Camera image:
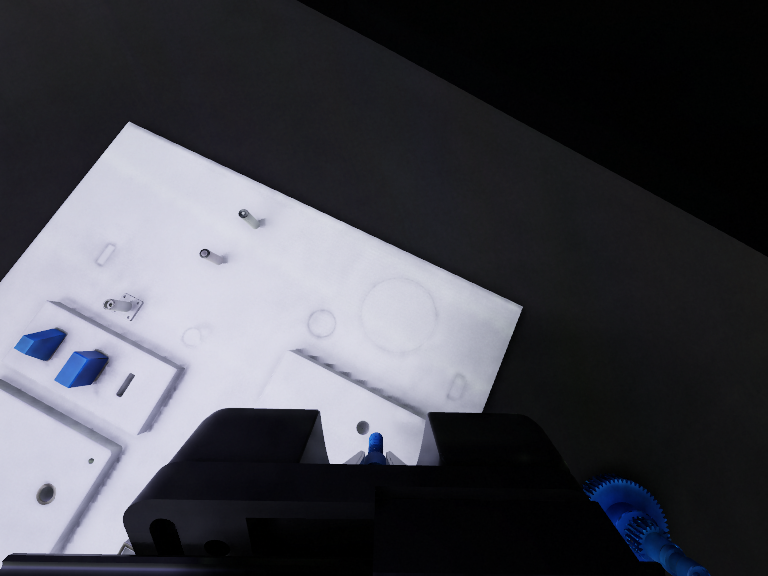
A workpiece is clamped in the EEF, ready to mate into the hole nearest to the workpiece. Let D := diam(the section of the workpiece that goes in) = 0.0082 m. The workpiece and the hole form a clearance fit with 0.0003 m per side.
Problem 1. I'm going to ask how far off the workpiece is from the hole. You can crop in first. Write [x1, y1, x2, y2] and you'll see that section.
[340, 390, 440, 490]
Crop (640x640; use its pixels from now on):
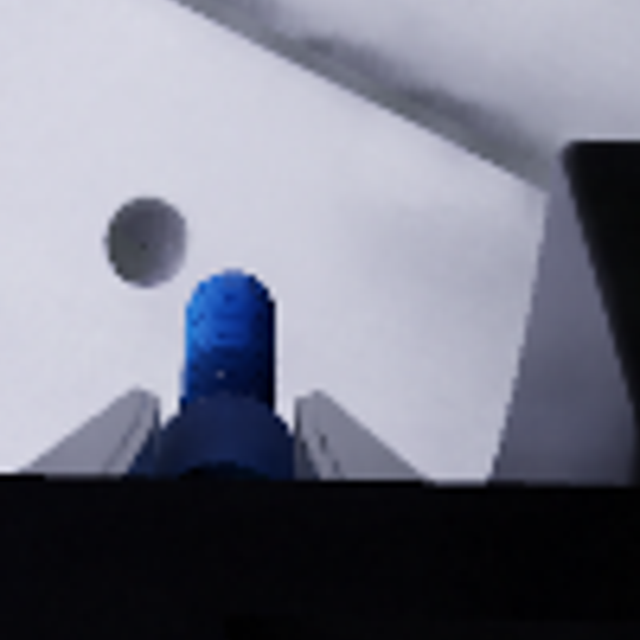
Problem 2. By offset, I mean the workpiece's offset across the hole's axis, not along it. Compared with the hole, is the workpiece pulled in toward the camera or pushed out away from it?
Pulled in
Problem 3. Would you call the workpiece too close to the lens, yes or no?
Yes
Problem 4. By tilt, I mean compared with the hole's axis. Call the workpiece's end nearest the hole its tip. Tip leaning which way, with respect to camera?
Toward the camera.
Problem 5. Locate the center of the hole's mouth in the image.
(147, 242)
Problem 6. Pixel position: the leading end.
(230, 308)
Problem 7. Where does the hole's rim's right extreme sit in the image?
(189, 245)
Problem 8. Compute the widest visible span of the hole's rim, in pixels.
90
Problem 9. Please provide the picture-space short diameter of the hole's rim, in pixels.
82
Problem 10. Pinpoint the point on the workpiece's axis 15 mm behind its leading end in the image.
(225, 421)
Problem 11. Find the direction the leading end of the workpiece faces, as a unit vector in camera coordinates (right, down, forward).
[0.00, -0.07, 1.00]
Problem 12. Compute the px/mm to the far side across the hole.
9.9
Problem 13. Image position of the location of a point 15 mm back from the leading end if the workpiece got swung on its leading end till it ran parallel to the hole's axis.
(230, 371)
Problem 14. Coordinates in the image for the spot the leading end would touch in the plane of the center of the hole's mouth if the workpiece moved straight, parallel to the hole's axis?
(231, 205)
